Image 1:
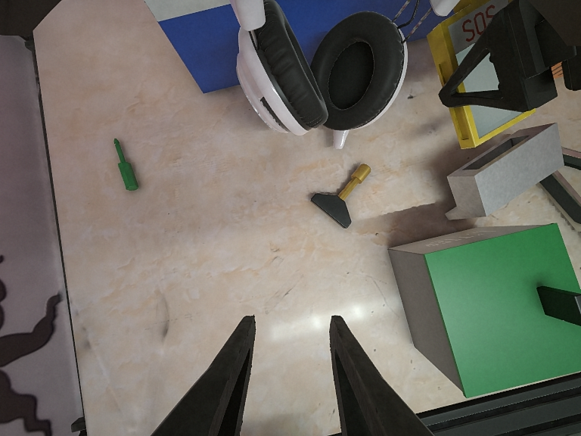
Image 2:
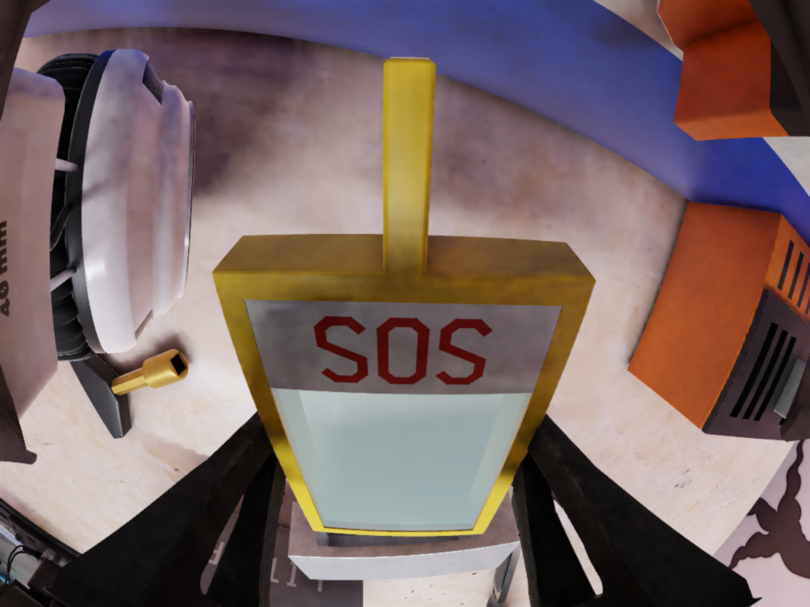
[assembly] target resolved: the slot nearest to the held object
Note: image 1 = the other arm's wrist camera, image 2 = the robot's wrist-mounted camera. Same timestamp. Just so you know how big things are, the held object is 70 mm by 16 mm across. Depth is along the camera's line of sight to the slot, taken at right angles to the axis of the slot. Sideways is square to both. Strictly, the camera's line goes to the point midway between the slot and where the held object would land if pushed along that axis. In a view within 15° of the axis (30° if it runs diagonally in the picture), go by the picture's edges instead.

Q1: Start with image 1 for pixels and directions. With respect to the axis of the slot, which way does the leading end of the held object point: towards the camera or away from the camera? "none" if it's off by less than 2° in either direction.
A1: none
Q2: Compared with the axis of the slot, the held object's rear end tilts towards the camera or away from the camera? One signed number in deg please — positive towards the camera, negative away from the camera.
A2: -1.0
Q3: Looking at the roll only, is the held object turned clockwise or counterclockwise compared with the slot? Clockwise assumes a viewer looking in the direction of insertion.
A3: clockwise
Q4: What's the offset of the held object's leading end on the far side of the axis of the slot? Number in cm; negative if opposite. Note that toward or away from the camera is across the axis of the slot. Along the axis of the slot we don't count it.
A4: 0.0
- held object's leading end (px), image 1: (496, 131)
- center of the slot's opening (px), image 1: (495, 153)
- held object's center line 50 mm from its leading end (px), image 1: (485, 84)
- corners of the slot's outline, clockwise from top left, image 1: (461, 170), (510, 138), (531, 134), (478, 169)
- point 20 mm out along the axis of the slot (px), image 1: (490, 136)
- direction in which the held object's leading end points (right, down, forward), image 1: [0.50, 0.83, 0.24]
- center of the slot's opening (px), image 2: (392, 528)
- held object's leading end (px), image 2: (398, 519)
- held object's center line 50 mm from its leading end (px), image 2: (399, 459)
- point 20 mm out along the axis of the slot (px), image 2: (391, 513)
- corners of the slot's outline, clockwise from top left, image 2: (318, 513), (465, 506), (470, 538), (316, 546)
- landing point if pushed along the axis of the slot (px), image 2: (398, 536)
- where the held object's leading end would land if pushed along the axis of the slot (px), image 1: (501, 151)
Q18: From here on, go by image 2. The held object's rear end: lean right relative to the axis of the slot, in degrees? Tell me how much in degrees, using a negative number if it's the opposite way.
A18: 0.7
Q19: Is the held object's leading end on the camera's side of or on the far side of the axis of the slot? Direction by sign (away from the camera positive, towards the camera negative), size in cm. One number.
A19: -0.4
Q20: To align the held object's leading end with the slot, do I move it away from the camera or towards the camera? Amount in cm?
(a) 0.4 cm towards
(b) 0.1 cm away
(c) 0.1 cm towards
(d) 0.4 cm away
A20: d
